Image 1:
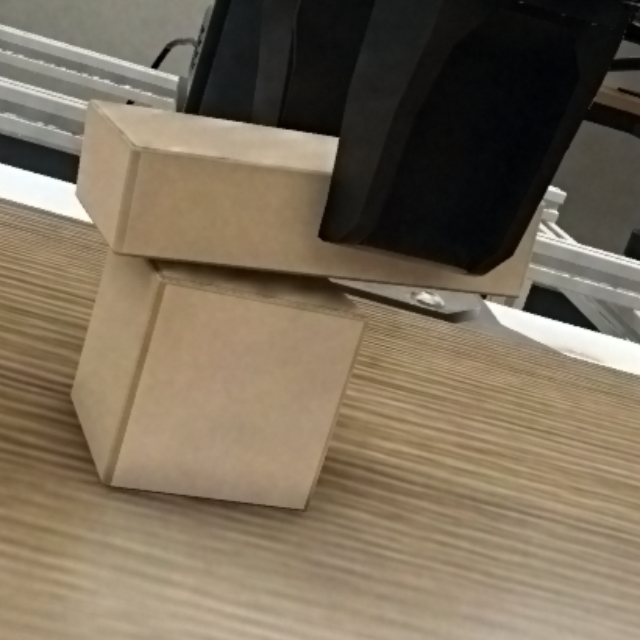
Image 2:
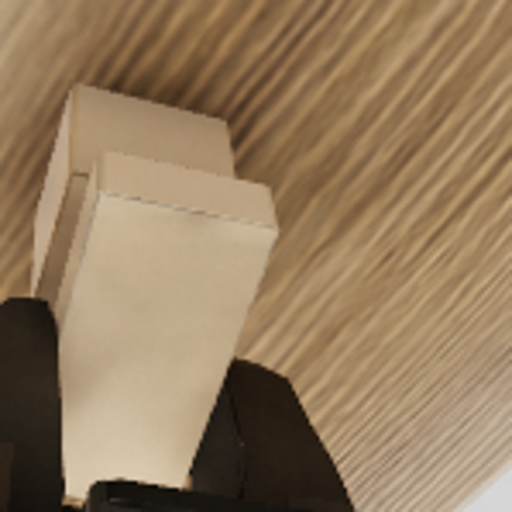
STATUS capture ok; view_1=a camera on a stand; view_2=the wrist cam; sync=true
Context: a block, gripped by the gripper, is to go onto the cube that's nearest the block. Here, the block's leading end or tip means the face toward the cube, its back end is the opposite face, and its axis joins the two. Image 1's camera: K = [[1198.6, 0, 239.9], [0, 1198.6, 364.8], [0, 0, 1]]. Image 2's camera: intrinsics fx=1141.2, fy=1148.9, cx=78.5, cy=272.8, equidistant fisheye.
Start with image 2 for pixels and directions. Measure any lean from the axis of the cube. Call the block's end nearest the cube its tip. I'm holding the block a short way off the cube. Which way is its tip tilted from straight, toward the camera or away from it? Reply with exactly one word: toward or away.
away
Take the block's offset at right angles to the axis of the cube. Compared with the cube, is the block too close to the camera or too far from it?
Too far
